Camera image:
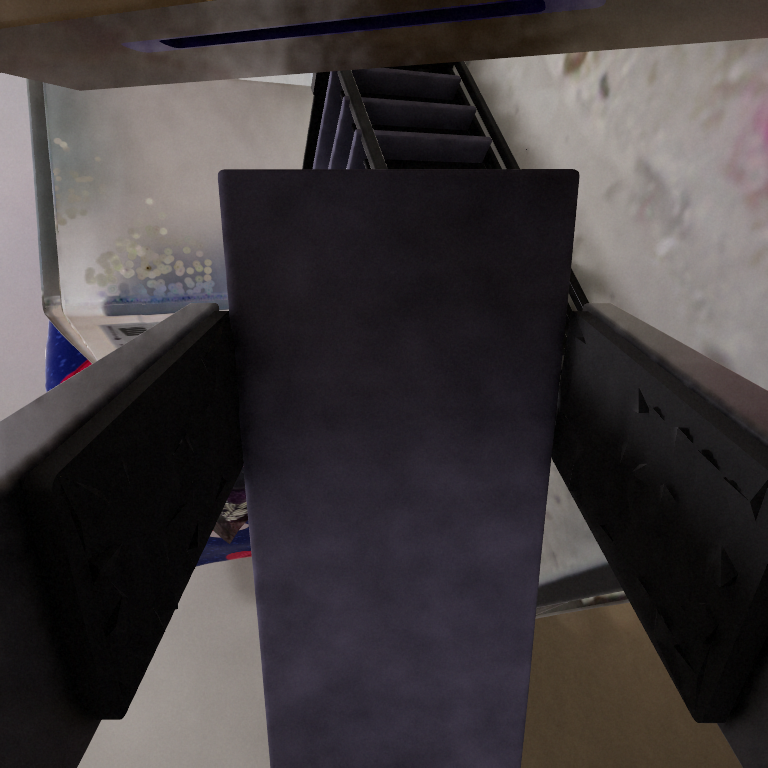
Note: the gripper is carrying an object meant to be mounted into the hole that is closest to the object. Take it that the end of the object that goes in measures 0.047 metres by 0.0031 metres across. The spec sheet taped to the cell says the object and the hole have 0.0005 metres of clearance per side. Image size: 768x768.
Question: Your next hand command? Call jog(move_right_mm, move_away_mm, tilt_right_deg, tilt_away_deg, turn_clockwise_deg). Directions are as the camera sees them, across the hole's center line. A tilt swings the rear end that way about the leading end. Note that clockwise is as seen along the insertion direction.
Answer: jog(-8.1, -1.5, 0, 1, -20)
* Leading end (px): (398, 169)
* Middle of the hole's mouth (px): (333, 27)
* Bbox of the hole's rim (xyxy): [168, 1, 544, 46]
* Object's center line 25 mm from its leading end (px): (397, 355)
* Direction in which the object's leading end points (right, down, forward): [0.00, -0.95, -0.30]
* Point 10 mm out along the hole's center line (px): (335, 121)
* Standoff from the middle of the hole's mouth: 15.4 mm
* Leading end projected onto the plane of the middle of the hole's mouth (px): (400, 32)
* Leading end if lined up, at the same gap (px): (336, 168)
